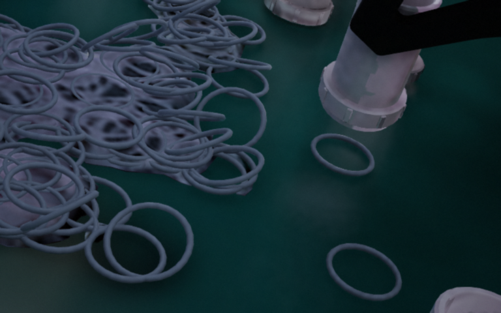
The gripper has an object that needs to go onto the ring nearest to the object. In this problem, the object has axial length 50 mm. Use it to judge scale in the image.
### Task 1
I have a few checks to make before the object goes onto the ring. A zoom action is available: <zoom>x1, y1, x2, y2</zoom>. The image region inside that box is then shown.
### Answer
<zoom>230, 0, 420, 190</zoom>
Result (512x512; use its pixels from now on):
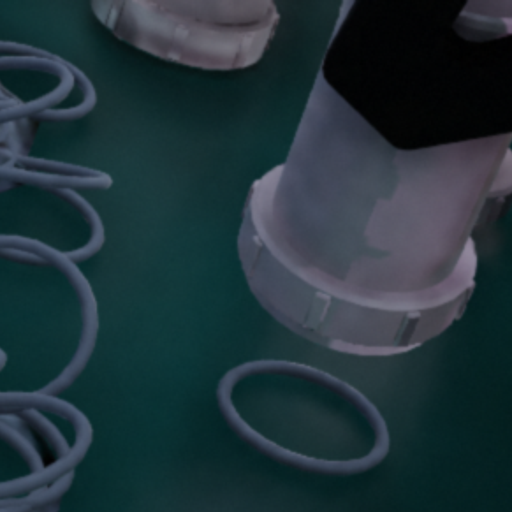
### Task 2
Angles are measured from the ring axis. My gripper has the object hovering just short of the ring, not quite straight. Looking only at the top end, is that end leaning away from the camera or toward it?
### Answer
Toward the camera.
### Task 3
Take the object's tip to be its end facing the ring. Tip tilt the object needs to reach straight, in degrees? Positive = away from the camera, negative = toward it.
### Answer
-9°
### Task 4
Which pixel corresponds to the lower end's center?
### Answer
(341, 288)
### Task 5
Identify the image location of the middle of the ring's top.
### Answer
(305, 411)
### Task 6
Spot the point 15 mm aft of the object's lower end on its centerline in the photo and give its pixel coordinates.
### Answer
(376, 199)
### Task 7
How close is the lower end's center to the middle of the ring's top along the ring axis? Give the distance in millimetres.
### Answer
19 mm
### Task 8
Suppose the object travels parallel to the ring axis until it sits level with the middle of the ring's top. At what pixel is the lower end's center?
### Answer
(293, 406)
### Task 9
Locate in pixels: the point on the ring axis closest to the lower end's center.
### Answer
(353, 293)
